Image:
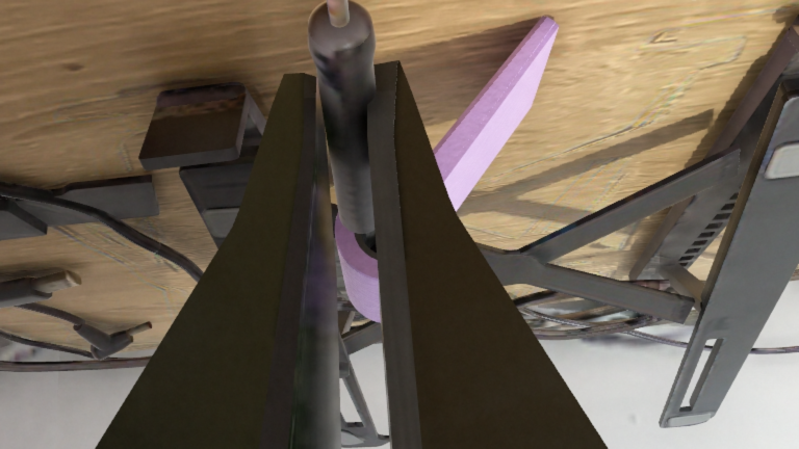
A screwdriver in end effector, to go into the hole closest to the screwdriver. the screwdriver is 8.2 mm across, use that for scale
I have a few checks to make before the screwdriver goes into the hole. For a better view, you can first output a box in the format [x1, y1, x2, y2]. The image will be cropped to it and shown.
[260, 120, 470, 330]
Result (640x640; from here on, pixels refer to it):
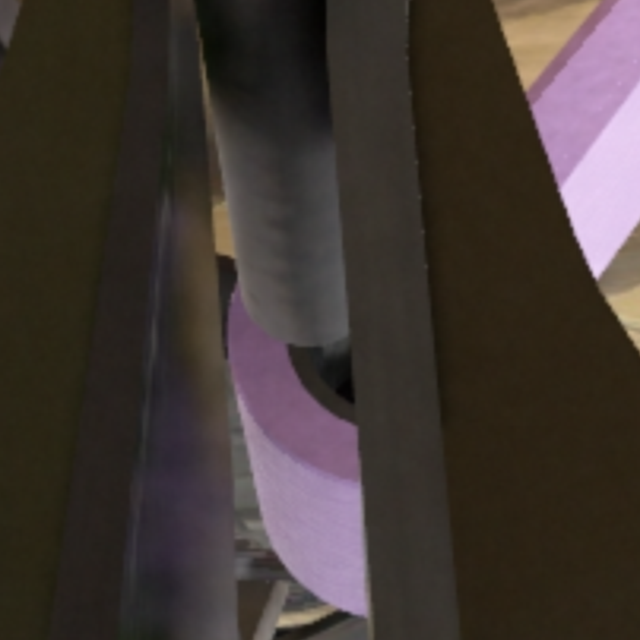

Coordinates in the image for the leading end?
(310, 288)

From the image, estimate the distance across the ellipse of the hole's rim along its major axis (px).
180

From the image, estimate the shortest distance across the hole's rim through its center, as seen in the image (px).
168

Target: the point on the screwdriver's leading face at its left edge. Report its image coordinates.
(241, 292)

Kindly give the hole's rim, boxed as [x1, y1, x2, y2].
[304, 244, 484, 413]

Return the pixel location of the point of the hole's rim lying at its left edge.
(304, 332)

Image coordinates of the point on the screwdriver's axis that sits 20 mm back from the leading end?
(294, 139)

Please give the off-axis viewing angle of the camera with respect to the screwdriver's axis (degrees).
23

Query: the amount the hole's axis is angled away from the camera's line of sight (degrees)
19

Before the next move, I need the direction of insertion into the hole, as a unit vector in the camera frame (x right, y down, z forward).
[-0.01, 0.33, 0.94]

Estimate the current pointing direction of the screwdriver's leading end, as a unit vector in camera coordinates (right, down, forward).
[0.00, 0.37, 0.93]

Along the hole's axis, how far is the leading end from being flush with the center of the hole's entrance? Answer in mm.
18.2 mm

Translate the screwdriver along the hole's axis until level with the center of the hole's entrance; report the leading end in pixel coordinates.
(320, 382)

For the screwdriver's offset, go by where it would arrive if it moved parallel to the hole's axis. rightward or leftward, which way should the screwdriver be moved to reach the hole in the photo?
rightward

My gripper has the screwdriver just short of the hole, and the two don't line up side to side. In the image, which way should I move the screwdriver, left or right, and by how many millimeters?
Right, 5.1 mm

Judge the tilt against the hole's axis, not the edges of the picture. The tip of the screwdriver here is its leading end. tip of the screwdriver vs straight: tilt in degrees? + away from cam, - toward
-3°

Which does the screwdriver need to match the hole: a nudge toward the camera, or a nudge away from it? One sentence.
It needs a nudge away from the camera.
